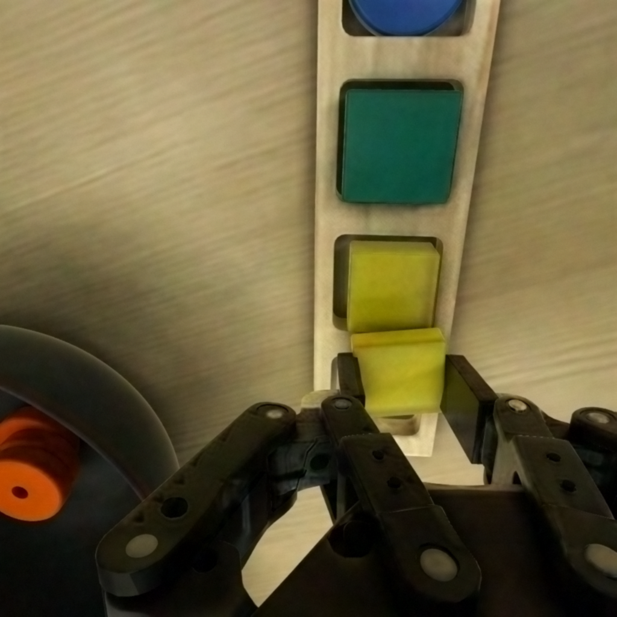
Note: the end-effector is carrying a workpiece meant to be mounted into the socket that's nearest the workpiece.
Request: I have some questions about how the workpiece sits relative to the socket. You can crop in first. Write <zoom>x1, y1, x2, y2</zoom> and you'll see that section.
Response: <zoom>270, 220, 560, 510</zoom>
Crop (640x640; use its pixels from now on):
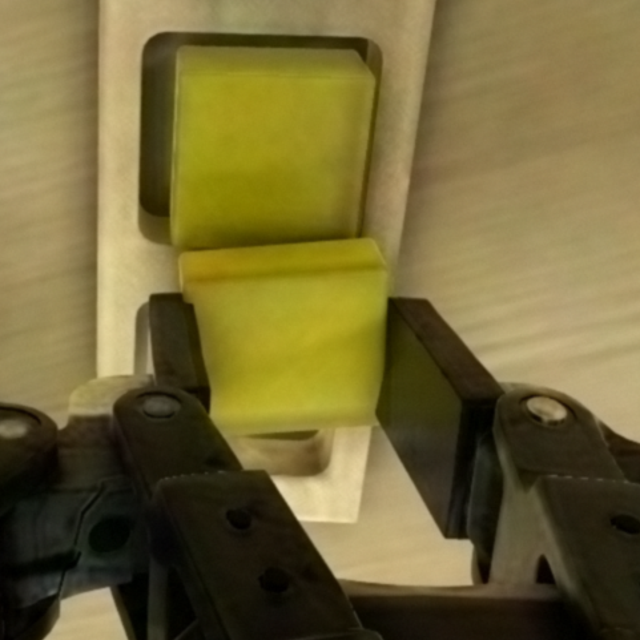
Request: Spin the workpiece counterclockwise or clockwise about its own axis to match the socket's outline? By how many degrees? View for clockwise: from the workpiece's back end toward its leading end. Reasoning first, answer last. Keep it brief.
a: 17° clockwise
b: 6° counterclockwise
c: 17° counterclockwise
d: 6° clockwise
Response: Across its leading end, its midline runs from [183, 328] to [371, 314]
Matched to the socket, that would run from [183, 320] to [370, 322]
So it's rolled about 6° counterclockwise
=> d
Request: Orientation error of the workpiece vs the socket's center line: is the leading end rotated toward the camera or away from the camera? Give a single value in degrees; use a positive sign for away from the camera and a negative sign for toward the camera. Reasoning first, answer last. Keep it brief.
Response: Leading end at [276, 321]
10 mm back along its center line: [286, 355]
If it were straight, that would be at [283, 352]
The difference has a component of 3.9 px away from the camera
At about 5.14 px/mm, that's 3.9 / 5.14 = 0.8 mm
Its back end leans asin(0.8 / 10) = 5° that way, so its leading end points toward the camera
=> -5
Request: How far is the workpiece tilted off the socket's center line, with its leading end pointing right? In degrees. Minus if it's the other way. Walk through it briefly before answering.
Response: Leading end at [276, 321]
10 mm back along its center line: [286, 355]
If it were straight, that would be at [283, 352]
The difference has a component of 2.0 px right
At about 6.13 px/mm, that's 2.0 / 6.13 = 0.3 mm
Its back end leans asin(0.3 / 10) = 2° that way, so its leading end points left
=> -2
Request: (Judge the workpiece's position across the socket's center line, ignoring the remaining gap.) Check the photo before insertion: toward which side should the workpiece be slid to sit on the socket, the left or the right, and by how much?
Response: The left, 9.5 mm
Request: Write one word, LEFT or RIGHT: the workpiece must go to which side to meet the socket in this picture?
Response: LEFT
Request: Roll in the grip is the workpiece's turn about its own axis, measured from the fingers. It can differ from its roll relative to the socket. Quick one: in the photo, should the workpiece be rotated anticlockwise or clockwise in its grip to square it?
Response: It should be rotated clockwise in its grip.
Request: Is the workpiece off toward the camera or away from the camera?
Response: toward the camera
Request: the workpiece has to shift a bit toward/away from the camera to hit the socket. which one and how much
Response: away, 20.3 mm
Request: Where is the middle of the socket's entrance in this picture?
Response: [235, 391]
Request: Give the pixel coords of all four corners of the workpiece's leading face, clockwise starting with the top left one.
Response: [177, 250], [374, 234], [368, 387], [188, 400]
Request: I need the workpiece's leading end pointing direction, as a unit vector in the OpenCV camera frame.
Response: [0.02, -0.46, 0.89]
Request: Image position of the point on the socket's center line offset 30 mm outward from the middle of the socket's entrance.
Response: [248, 497]
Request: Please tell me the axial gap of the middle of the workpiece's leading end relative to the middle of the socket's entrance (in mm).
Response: 9.9 mm
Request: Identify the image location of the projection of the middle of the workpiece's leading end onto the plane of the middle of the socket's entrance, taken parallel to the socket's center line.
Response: [270, 293]
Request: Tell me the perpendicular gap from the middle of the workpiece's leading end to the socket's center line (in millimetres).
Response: 22.4 mm
